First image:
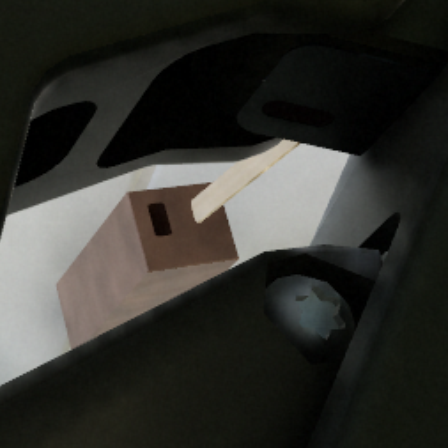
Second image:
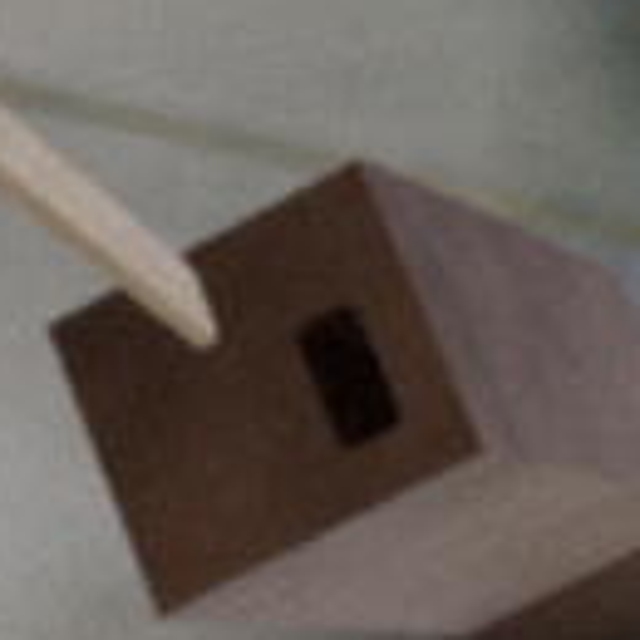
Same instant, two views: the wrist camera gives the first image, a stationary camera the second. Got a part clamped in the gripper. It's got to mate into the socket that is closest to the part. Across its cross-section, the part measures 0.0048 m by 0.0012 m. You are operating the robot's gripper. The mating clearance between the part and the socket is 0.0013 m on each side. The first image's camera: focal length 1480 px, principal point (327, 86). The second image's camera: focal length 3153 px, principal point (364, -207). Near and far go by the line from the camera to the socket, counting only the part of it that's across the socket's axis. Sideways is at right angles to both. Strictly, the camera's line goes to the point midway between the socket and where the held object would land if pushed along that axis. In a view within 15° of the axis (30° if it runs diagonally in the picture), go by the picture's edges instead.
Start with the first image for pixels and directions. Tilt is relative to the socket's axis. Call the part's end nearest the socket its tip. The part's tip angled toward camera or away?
away
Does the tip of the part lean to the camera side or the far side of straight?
It leans to the far side, by 10.0°.
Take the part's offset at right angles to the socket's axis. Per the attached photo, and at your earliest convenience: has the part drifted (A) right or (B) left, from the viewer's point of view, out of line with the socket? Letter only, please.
A
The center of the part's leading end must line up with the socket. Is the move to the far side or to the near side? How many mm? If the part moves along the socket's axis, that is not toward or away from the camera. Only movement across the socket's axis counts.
Far side, 0.4 mm
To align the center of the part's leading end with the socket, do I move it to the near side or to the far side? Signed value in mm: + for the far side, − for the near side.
+0.4
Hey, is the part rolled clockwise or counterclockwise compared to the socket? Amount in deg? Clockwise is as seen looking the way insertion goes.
Counterclockwise, 1.6°
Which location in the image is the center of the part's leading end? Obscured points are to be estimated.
(195, 211)
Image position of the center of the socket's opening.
(159, 219)
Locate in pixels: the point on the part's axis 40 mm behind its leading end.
(261, 157)
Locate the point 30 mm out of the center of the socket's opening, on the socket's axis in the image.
(211, 157)
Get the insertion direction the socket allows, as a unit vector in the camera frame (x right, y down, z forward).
[-0.42, 0.46, 0.78]
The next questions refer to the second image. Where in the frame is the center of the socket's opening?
(347, 376)
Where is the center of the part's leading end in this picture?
(196, 308)
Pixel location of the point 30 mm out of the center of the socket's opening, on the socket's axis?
(120, 317)
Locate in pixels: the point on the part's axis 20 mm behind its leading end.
(42, 183)
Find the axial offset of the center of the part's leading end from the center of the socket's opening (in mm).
12.2 mm
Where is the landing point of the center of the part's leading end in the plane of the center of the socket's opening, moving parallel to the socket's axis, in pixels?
(283, 332)
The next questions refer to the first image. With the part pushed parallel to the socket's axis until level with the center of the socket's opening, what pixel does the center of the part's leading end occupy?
(175, 234)
